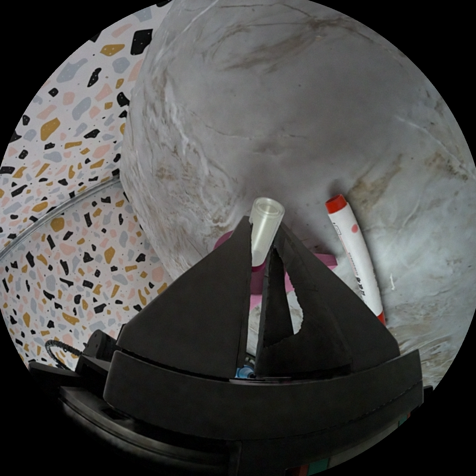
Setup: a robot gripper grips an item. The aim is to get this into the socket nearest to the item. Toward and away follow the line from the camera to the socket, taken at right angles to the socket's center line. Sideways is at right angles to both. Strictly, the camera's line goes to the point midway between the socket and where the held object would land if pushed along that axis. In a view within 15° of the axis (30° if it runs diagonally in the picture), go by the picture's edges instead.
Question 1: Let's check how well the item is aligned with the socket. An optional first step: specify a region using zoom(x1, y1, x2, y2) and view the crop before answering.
zoom(200, 160, 320, 280)
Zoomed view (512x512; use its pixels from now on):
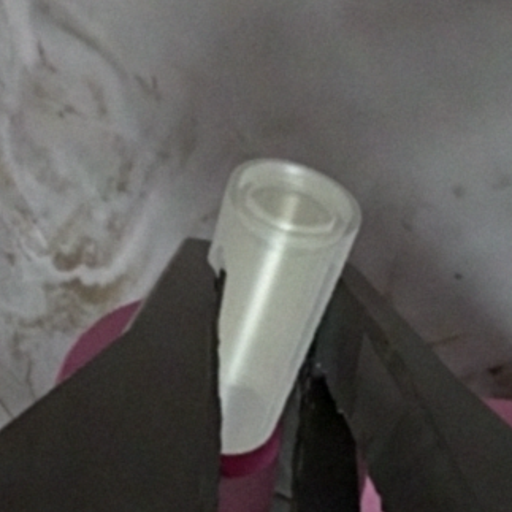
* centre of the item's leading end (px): x=222, y=409
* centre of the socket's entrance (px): x=220, y=419
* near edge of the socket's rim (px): x=191, y=467
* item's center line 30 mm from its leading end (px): x=279, y=242
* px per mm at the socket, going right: 7.0
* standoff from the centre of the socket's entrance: 2.3 mm
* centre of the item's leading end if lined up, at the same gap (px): x=225, y=410
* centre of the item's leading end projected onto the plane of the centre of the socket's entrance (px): x=217, y=418
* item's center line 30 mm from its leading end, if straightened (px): x=306, y=262
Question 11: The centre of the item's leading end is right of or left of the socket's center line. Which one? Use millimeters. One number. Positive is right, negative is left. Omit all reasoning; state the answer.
-0.3
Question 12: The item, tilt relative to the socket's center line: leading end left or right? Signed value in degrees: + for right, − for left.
7
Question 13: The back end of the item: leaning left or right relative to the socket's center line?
left
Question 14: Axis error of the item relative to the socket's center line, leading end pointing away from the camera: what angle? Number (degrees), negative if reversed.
-2
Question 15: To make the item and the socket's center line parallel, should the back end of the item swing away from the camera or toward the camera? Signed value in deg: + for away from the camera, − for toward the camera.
-2
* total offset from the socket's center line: 0.4 mm
